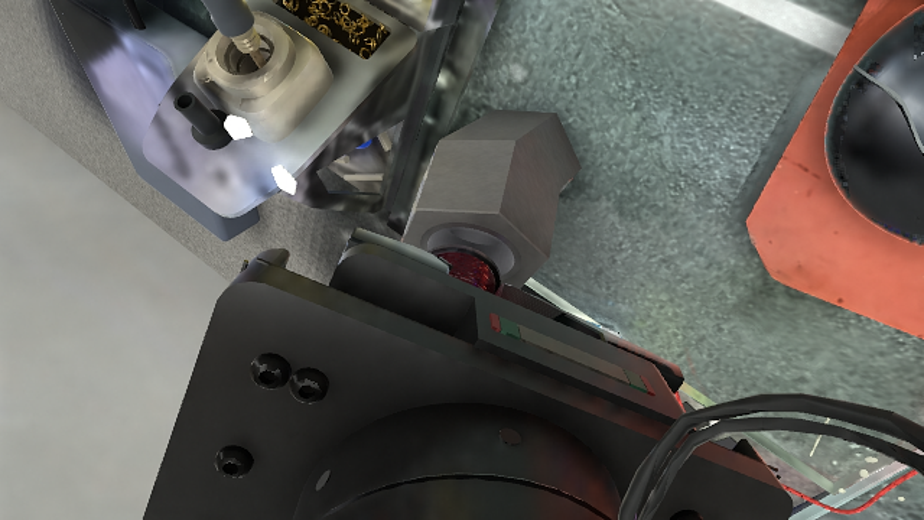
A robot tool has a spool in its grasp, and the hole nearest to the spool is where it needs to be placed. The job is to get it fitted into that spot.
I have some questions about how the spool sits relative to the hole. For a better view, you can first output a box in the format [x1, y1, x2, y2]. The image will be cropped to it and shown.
[360, 170, 540, 350]
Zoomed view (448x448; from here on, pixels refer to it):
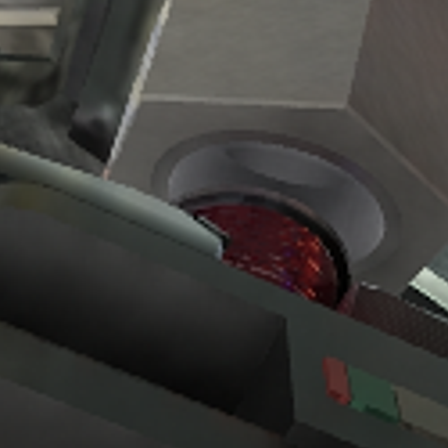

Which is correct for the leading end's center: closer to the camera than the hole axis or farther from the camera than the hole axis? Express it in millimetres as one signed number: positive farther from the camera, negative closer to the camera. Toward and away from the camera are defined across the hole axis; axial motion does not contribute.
+4.7

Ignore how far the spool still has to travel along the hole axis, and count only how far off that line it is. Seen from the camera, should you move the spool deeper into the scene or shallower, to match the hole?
Shallower

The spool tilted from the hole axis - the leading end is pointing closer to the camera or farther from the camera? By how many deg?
13.4° farther

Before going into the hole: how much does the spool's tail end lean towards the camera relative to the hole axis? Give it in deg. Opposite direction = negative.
+13.4

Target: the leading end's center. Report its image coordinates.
[246, 263]

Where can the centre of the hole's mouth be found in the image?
[275, 210]

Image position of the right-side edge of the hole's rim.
[381, 237]

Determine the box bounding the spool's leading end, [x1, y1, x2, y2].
[144, 185, 351, 334]

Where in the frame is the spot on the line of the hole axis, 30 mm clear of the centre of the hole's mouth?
[228, 396]

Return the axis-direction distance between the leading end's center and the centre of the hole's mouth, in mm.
7.1

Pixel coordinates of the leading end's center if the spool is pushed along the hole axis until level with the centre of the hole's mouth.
[257, 223]

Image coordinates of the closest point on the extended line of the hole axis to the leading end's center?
[264, 251]
